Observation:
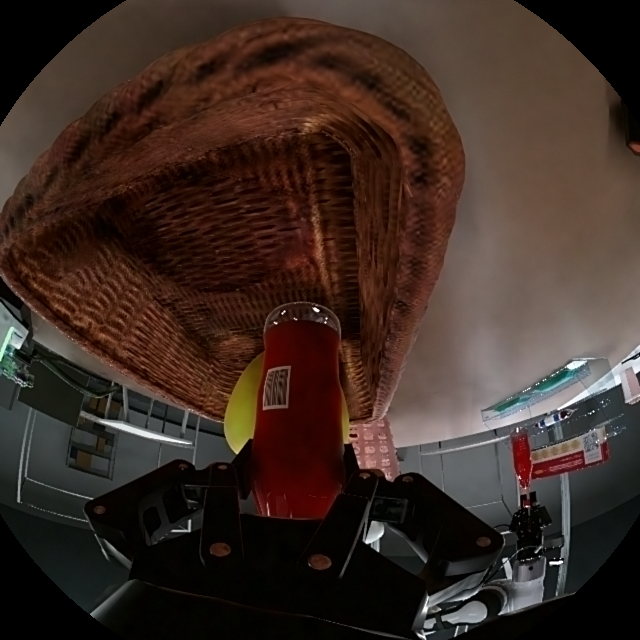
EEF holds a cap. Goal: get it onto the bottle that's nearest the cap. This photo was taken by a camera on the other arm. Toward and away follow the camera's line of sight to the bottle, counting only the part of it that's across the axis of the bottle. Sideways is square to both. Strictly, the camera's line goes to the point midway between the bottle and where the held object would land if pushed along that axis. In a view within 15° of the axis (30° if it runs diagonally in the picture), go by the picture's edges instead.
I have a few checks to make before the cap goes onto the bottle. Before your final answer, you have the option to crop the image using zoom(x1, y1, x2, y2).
zoom(480, 450, 580, 550)
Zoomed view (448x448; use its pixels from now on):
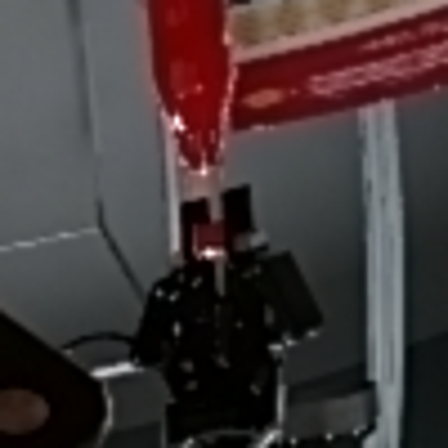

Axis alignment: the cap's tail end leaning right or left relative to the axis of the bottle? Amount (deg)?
Left, 3°

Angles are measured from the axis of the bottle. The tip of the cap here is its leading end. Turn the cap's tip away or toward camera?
toward

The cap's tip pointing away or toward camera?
away
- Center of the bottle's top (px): (203, 194)
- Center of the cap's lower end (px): (216, 222)
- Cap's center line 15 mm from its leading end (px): (216, 246)
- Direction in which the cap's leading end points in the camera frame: [0.22, -0.72, 0.66]
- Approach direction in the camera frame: [0.01, -0.84, 0.55]

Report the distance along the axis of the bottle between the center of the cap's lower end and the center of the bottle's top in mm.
Can't tell exactly from this far: roughly 0 to 37 mm. A closer look would settle it.
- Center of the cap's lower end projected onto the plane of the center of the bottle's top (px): (214, 193)
